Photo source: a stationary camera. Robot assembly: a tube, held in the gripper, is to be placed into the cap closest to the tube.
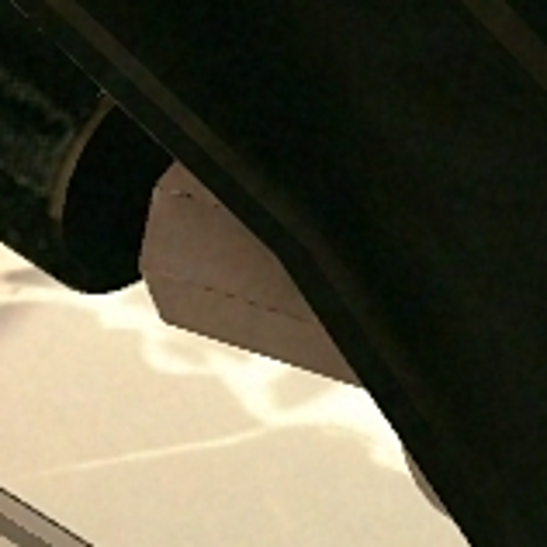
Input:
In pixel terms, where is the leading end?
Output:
[206, 226]

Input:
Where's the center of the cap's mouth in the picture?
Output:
[145, 173]

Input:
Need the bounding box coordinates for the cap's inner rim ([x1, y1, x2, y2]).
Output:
[61, 66, 226, 276]

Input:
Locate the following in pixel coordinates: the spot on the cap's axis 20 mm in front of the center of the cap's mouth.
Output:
[384, 317]

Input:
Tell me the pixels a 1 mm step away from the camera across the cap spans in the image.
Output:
9.0

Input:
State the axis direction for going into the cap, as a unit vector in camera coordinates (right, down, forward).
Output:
[-0.67, -0.44, 0.60]

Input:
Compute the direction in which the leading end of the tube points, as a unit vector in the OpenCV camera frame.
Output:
[-0.73, -0.25, 0.64]

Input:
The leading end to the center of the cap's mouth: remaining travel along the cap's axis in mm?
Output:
5.0 mm

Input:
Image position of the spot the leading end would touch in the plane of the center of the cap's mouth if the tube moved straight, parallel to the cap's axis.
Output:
[148, 191]

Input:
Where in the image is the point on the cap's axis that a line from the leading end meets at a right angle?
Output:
[203, 208]

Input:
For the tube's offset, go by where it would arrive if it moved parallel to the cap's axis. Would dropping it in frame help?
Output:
No

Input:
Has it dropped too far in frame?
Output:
Yes

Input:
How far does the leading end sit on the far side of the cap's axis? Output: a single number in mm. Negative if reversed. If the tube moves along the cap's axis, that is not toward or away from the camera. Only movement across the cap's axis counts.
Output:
1.4

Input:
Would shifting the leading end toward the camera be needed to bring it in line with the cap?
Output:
Yes

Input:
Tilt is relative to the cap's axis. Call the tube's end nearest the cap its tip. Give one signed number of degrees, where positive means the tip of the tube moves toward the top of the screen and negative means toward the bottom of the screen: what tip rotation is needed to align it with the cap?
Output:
12

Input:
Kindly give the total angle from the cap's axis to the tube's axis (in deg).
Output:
12°
